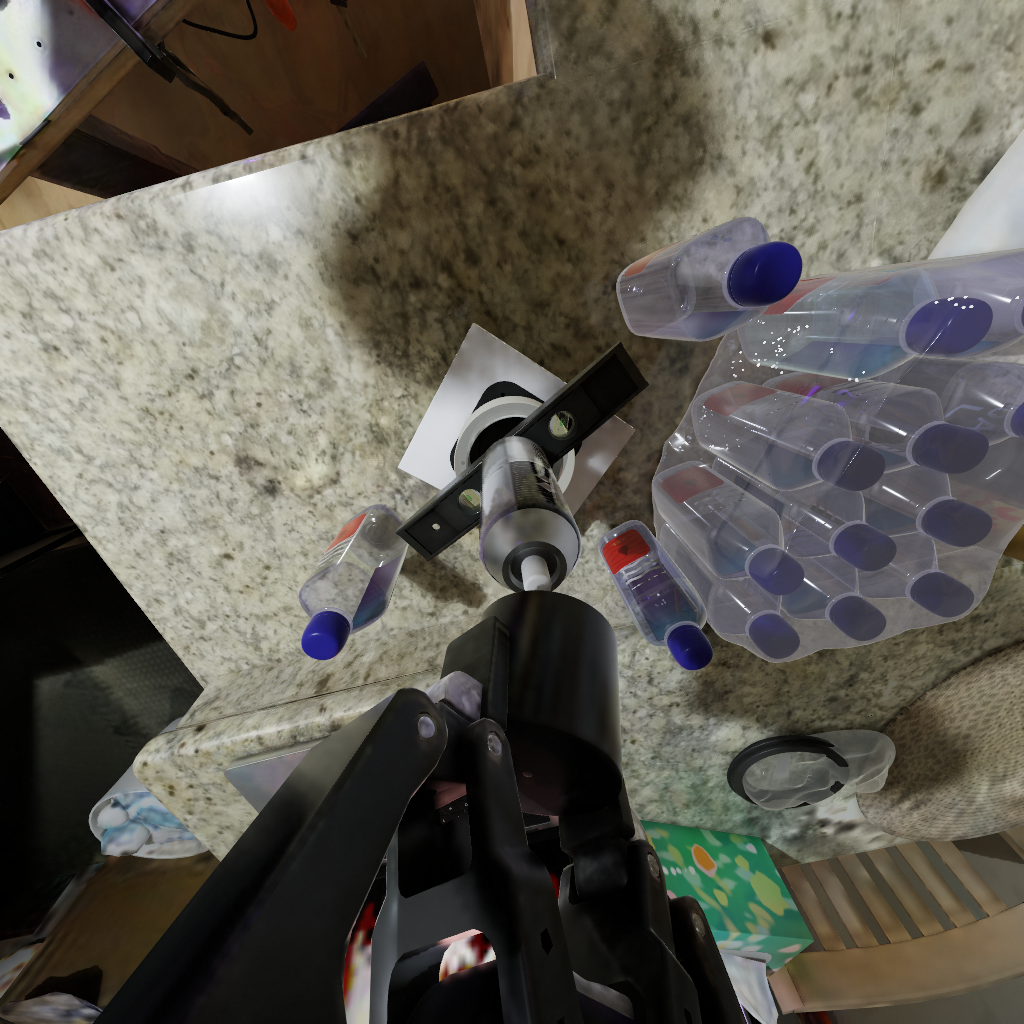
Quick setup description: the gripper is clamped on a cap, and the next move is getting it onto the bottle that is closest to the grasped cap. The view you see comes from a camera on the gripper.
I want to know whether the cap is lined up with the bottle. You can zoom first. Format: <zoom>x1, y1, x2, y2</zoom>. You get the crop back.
<zoom>470, 520, 690, 740</zoom>
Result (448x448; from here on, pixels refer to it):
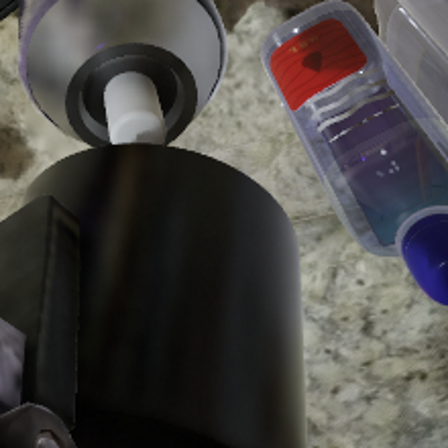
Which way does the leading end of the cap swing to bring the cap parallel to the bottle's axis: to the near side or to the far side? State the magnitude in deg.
6° to the far side
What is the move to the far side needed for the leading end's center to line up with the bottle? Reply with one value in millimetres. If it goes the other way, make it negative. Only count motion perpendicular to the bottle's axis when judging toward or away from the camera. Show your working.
Leading end at (154, 246), bottle at (138, 137)
Gap along the axis ≈ 27.8 mm
Pushed straight on, it lands at (136, 154)
Its miss has a component of 16.8 px to the far side
Scale that way ≈ 3.89 px/mm
Offset = 16.8 / 3.89 = 4.3 mm
So: -4.3
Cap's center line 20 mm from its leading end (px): (140, 345)
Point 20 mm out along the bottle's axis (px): (150, 199)
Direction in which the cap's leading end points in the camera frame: [0.17, -0.54, 0.82]
